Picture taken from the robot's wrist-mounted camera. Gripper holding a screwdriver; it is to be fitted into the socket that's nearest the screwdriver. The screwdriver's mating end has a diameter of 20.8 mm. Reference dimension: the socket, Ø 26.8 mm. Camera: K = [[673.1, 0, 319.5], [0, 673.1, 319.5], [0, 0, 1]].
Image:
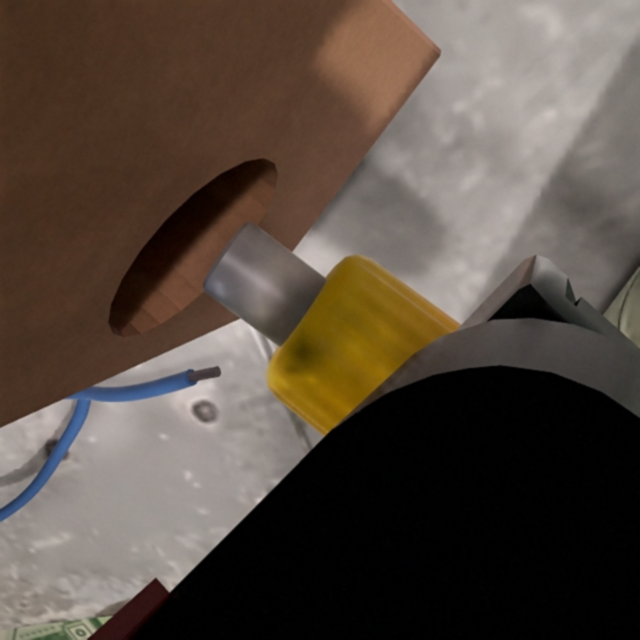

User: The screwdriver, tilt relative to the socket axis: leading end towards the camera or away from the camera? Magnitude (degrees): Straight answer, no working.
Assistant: Towards, 12°
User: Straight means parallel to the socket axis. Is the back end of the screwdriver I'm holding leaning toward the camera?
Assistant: No.
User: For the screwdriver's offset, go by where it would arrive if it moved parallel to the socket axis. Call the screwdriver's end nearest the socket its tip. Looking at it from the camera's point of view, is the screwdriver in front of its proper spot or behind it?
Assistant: behind
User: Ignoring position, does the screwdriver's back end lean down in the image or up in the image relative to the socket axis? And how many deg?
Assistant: Up, 6°
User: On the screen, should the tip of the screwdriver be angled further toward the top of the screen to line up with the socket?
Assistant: Yes
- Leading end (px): (223, 253)
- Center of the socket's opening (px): (198, 251)
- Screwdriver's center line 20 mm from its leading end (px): (355, 351)
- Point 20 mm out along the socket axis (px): (325, 367)
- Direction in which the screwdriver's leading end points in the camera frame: [-0.80, -0.60, -0.08]
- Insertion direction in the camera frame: [-0.74, -0.66, 0.12]
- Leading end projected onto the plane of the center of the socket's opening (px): (214, 245)
